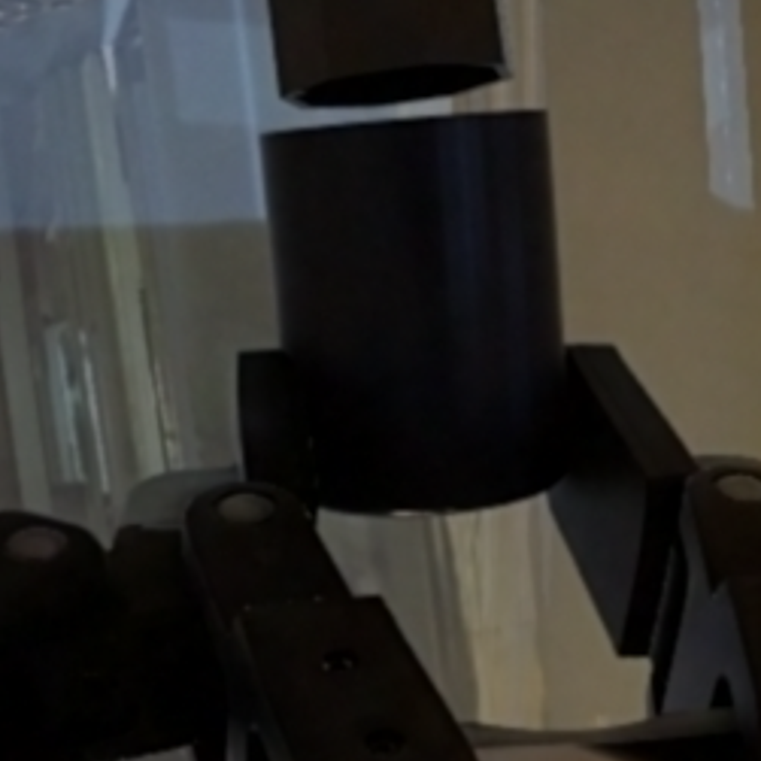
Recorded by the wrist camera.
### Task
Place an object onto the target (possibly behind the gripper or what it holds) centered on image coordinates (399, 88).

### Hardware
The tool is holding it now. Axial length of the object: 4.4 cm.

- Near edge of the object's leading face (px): (401, 117)
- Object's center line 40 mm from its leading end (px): (429, 454)
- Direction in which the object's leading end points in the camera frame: [-0.09, -1.00, -0.05]
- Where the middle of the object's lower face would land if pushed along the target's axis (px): (398, 86)
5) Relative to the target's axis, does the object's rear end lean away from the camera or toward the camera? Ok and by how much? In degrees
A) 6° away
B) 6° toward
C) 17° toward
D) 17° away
A
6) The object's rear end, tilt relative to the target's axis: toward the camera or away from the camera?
Away
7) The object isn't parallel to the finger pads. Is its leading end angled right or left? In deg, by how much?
Left, 5°
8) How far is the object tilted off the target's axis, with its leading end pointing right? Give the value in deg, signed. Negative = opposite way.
2
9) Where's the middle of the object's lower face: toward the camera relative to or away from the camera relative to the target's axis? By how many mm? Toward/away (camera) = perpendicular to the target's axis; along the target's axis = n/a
Unclear from this view: somewhere between 6 mm toward and 4 mm away. I'd look again from closer, or from another side.
